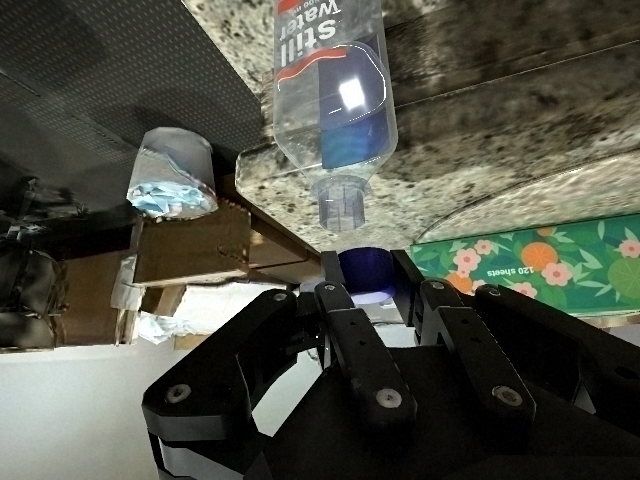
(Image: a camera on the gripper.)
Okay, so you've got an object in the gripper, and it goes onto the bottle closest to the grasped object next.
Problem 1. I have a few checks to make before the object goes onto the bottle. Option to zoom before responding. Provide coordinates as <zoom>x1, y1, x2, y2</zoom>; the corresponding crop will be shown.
<zoom>290, 180, 430, 320</zoom>
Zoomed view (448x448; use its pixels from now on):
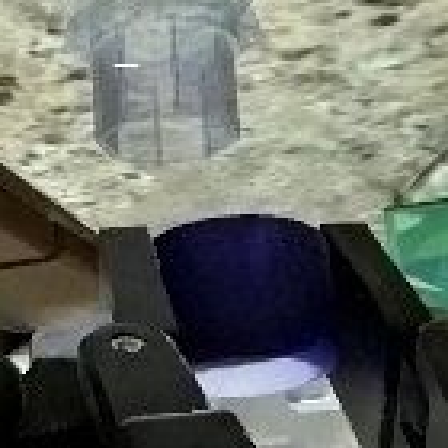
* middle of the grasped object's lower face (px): [233, 250]
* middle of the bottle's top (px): [168, 140]
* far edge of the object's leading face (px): [233, 282]
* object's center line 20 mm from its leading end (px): [243, 374]
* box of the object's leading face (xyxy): [141, 213, 326, 282]
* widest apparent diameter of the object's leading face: 186 px
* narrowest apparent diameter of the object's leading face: 68 px
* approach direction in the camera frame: [-0.04, -0.95, 0.32]
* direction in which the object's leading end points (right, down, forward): [-0.03, -0.91, 0.42]

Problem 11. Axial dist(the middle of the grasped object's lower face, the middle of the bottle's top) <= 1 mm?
no
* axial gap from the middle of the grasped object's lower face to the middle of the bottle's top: 18.7 mm
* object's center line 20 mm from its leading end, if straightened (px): [243, 377]
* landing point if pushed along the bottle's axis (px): [224, 141]

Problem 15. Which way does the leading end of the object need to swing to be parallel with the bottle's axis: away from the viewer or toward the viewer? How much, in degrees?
toward, 6 degrees

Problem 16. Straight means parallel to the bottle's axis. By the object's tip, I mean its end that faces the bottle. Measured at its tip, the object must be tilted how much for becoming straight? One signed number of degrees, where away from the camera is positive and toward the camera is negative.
-6°

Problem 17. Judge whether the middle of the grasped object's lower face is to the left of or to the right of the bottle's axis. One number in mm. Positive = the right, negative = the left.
9.2

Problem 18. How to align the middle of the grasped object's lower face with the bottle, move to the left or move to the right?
left

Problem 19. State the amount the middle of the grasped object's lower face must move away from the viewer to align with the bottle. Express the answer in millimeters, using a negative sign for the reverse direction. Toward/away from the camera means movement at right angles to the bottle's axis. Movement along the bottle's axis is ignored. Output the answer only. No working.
-2.3

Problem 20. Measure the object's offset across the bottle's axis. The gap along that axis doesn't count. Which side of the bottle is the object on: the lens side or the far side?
the far side
